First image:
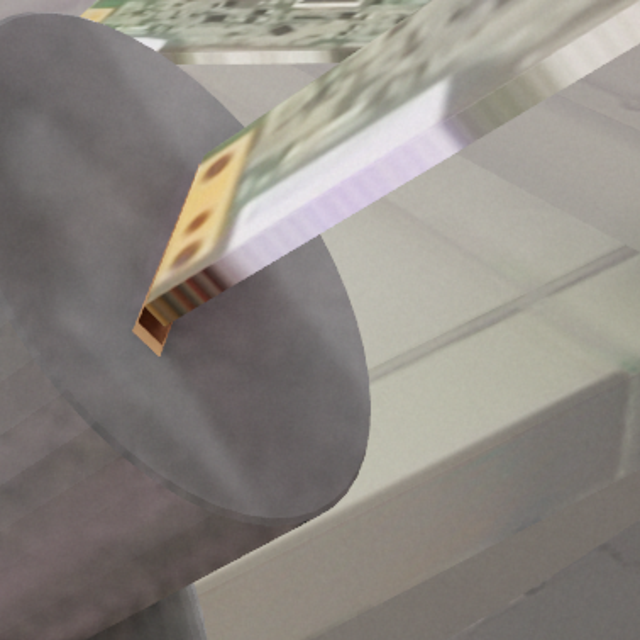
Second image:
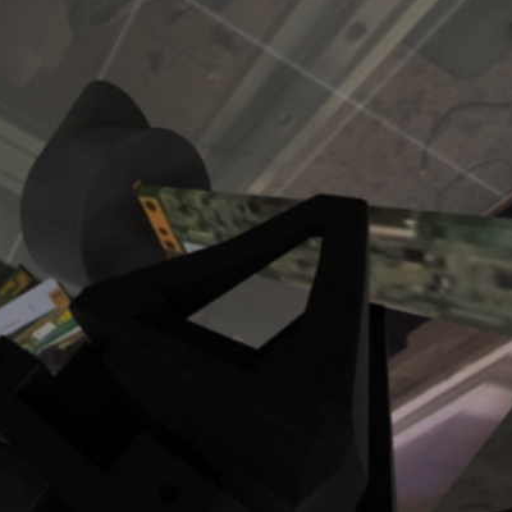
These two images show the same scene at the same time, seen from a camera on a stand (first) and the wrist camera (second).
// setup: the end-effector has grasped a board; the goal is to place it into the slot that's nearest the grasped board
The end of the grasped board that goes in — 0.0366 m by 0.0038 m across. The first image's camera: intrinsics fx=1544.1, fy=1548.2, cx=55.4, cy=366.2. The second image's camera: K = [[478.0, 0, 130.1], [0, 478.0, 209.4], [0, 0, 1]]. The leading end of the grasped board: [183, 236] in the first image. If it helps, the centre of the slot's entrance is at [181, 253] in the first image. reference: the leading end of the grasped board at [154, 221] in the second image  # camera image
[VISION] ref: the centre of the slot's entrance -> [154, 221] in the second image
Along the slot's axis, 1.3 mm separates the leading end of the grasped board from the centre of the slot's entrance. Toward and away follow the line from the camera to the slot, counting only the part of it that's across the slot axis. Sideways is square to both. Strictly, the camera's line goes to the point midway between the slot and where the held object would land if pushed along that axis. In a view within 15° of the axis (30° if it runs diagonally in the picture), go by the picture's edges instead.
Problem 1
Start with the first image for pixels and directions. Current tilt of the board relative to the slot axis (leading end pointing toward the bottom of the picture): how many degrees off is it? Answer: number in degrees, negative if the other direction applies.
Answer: -3
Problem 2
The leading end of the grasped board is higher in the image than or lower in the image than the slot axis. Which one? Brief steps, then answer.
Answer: Leading end at [183, 236], slot at [181, 253]
Gap along the axis ≈ 1.3 mm
Pushed straight in, it lands at [177, 241]
Its miss has a component of 11.8 px toward the top of the picture
Scale that way ≈ 7.4 px/mm
Offset = 11.8 / 7.4 = 1.6 mm
Answer: Higher
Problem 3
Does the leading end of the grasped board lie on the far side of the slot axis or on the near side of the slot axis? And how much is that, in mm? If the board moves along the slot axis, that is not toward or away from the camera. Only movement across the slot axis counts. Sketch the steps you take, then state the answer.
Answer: The first image: leading end at [183, 236], slot at [181, 253]
The second image: leading end at [154, 221], slot at [154, 221]
Let g be the gap along the axis, d the offset away from the first image's camera, and s the offset downward in the first image
s ≈ -1.6 mm
In the first image it looks 1.6 mm out along the axis: 0.86 g + 0.51 d = 1.6
In the second image it looks 0.0 mm across the axis (down is positive): -0.87 d - 0.5 s = 0.0
Solving: g = 1.3 mm, d = 0.9 mm
Answer: 0.9 mm to the far side
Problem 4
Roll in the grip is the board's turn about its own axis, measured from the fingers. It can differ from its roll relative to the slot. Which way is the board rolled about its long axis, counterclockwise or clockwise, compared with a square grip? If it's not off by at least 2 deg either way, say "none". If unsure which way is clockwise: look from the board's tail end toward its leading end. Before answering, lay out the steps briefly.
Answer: Across its leading end, its midline runs from [174, 227] to [192, 246]
Square in the fingers, that would run from [174, 227] to [192, 246]
So it's rolled about 0°
Answer: none
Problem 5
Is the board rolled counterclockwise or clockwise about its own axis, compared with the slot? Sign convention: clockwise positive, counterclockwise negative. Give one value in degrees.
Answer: -1
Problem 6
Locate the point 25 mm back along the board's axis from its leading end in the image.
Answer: [330, 143]
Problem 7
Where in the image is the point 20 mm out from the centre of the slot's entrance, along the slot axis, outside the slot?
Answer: [291, 174]
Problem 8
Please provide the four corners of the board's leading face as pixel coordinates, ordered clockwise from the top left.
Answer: [200, 157], [217, 176], [164, 326], [144, 306]
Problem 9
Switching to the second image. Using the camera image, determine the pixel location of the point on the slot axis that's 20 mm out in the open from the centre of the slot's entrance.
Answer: [190, 229]
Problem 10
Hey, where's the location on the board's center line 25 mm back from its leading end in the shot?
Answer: [201, 229]
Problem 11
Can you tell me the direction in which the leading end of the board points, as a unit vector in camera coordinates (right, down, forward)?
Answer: [-0.70, -0.11, 0.71]
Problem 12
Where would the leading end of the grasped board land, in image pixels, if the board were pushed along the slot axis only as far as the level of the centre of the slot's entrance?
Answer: [151, 220]
